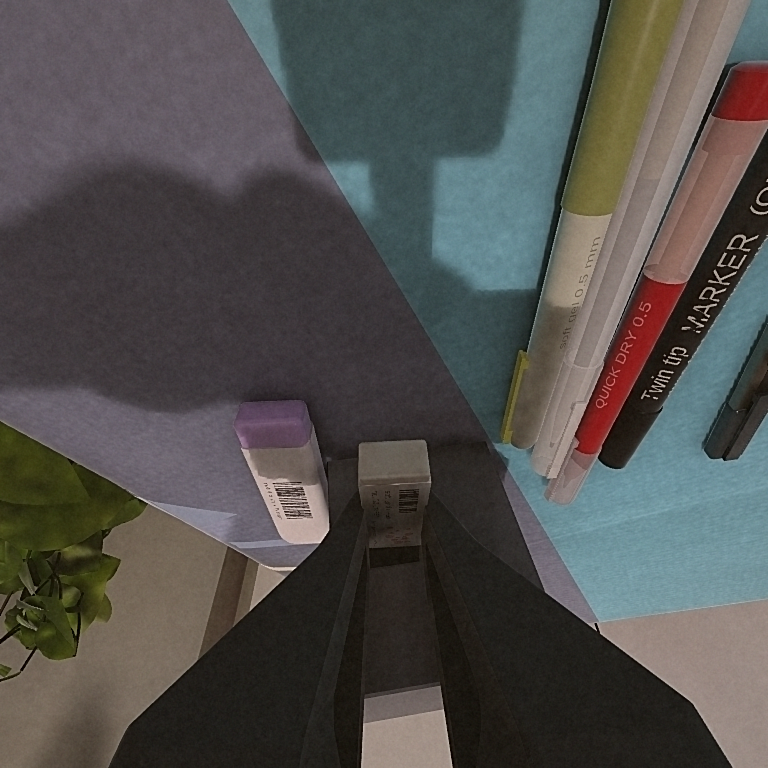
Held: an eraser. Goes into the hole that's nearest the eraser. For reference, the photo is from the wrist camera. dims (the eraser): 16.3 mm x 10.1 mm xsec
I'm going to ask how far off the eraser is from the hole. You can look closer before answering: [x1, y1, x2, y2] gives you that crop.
[280, 350, 520, 590]
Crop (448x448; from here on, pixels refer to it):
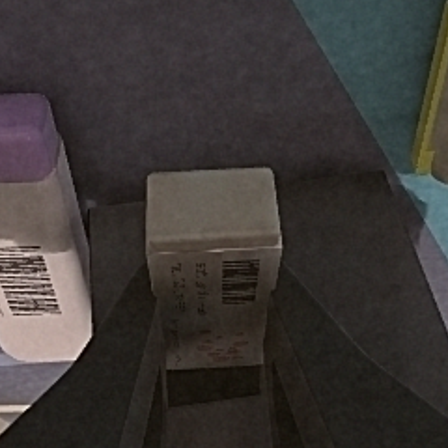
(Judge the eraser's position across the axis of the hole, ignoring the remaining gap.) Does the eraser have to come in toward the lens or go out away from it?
in
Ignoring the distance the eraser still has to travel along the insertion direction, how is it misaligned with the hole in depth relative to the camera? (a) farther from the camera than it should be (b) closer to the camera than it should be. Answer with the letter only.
a
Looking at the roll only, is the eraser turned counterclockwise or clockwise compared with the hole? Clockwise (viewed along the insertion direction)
clockwise
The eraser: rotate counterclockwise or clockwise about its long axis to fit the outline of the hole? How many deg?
counterclockwise, 5°
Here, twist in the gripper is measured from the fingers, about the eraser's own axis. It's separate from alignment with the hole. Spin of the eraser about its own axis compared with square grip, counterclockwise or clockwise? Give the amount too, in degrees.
counterclockwise, 1°
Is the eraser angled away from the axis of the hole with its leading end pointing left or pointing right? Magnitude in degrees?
left, 1°
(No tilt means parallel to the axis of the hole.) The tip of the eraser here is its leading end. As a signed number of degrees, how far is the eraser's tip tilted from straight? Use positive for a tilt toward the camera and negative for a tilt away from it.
-8°
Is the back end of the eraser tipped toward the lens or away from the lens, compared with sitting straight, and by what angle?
Toward the lens, 8°
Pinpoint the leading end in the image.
(212,340)
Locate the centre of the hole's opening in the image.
(216,361)
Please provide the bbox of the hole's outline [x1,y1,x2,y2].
[157, 318, 279, 408]
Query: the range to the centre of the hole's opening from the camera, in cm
14.0 cm
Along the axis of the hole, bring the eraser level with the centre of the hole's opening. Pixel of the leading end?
(212,349)
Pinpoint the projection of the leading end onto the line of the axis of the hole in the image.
(216,352)
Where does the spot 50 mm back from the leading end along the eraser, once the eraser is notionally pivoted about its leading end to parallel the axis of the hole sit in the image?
(205,160)
